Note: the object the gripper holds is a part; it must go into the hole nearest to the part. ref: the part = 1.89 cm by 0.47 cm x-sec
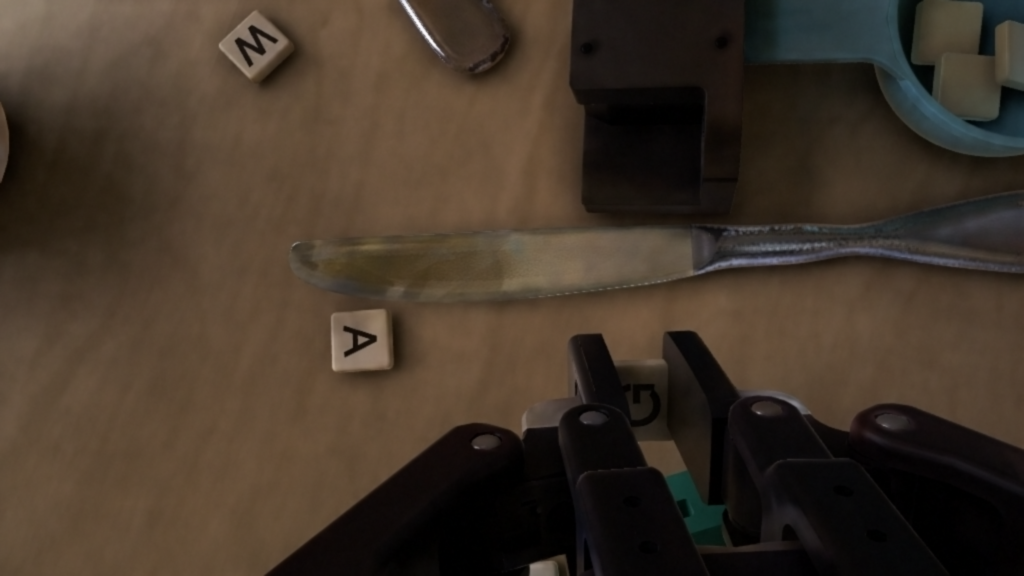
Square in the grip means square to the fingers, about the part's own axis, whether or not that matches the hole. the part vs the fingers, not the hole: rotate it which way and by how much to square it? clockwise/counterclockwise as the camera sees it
counterclockwise, 6°

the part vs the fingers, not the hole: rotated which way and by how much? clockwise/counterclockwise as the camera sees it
clockwise, 6°

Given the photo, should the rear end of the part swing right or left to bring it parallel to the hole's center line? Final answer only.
left

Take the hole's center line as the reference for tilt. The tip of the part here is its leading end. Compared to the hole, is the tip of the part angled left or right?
Left.

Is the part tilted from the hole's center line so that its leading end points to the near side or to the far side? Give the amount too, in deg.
4 degrees to the near side

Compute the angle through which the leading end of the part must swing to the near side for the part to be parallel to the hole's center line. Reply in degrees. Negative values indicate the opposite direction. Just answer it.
-4

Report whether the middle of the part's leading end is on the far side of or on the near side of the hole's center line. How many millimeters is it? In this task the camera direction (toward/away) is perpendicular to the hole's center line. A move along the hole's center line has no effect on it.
0.4 mm to the near side

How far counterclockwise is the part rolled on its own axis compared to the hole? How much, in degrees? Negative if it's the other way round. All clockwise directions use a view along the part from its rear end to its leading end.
-8

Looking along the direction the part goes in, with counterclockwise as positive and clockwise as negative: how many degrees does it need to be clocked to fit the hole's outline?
8°
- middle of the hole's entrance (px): [649, 518]
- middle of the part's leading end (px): [635, 439]
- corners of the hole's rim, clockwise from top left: [604, 522], [687, 497], [695, 514], [609, 540]
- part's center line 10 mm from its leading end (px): [634, 398]
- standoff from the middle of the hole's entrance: 22.3 mm
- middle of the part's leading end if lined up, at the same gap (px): [626, 440]
